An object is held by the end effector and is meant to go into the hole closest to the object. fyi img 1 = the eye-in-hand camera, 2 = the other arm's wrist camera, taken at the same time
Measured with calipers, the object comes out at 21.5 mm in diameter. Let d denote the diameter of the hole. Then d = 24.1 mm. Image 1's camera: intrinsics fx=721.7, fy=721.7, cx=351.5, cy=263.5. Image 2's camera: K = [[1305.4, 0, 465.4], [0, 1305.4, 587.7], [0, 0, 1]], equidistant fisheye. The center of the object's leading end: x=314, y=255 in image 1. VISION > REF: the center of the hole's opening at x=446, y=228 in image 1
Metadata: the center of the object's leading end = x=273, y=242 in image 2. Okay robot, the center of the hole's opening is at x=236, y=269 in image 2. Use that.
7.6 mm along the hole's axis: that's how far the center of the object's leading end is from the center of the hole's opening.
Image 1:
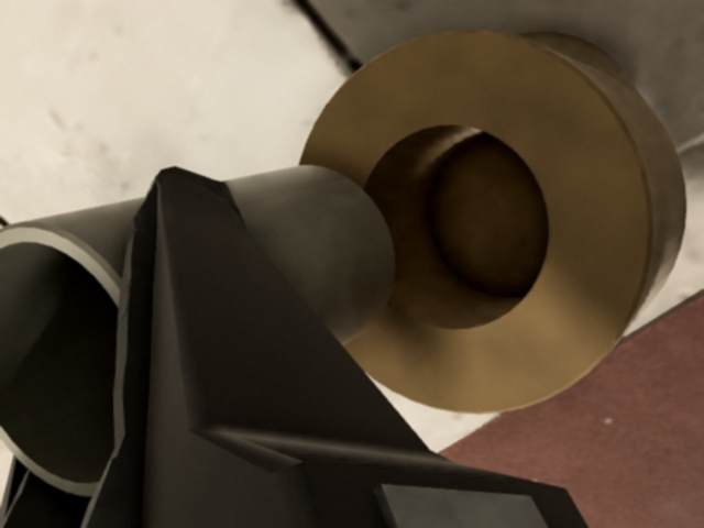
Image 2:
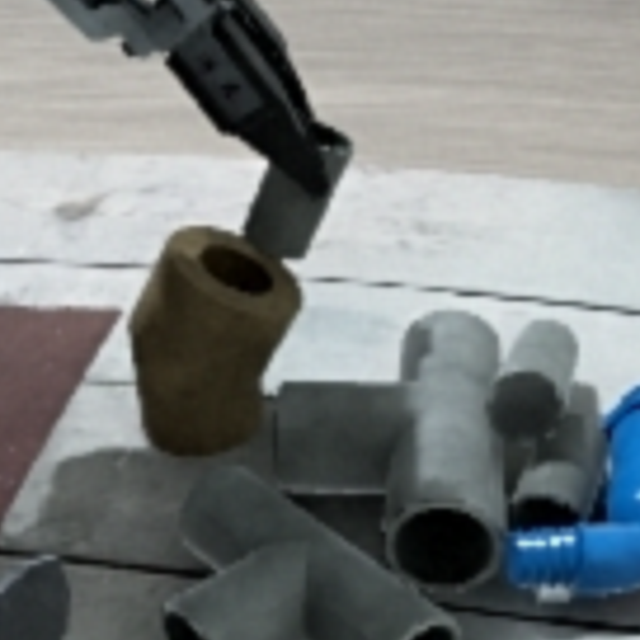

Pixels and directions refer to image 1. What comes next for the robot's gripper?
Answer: Tilt the object's rear end 5° up in the image, pivoting on its leading end. Shift the object 14.1 mm towards the camera. Then guide it straight in.
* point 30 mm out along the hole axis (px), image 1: x=302, y=263
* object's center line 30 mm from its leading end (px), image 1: x=129, y=332
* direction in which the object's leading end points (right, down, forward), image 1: [0.47, -0.22, 0.85]
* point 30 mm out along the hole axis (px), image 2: x=281, y=188
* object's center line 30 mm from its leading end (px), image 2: x=311, y=157
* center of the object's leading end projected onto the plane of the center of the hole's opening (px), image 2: x=262, y=261
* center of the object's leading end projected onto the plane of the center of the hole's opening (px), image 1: x=346, y=248
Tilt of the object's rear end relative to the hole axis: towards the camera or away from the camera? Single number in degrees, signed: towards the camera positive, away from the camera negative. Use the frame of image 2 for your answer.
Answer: -1
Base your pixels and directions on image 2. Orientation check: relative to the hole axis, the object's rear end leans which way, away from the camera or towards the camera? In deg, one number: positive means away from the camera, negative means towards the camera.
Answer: 1
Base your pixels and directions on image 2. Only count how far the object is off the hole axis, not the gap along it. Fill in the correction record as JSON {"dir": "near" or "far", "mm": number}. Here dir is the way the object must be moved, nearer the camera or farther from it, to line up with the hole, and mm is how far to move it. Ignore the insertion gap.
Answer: {"dir": "near", "mm": 12.8}
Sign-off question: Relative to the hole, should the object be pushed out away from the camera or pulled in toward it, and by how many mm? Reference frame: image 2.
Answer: In toward the camera, 12.8 mm
